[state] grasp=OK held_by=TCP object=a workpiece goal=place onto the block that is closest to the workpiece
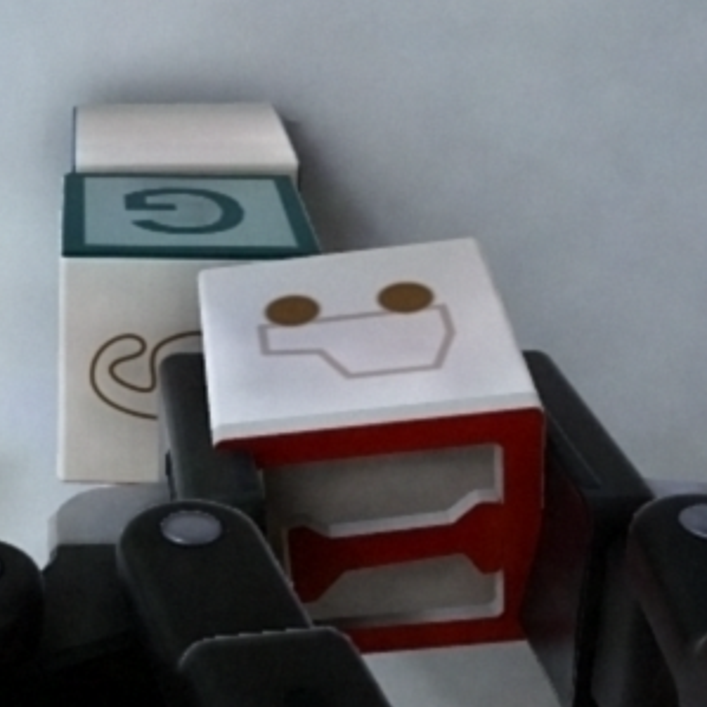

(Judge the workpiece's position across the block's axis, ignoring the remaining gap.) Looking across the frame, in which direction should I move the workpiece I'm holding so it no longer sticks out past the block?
To the left.
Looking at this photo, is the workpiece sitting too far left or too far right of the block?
It's sitting too far right.
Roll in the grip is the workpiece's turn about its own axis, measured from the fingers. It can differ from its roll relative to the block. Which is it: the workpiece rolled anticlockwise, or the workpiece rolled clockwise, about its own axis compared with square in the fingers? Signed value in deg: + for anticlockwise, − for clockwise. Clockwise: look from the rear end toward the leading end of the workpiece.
9
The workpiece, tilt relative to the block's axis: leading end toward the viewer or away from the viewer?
toward
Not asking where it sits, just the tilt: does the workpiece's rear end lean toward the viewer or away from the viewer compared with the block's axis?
away
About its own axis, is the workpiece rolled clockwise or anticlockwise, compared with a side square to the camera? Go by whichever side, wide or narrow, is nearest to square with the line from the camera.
clockwise
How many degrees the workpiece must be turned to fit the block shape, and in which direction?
9° clockwise
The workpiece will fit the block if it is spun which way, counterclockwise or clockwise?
clockwise
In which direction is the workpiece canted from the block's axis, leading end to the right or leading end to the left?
right
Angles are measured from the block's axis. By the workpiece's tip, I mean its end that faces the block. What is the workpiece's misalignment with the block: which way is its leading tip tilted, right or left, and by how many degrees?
Right, 4 degrees
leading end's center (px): (344, 361)
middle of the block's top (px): (187, 375)
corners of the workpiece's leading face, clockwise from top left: (196, 266), (478, 232), (481, 449), (224, 476)
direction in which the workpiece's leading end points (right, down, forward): [0.05, -0.55, 0.83]
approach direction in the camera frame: [0.03, -0.39, 0.92]
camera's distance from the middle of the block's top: 18.2 cm
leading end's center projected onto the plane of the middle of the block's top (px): (339, 347)
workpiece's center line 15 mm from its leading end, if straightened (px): (367, 423)
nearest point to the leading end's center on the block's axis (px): (189, 389)
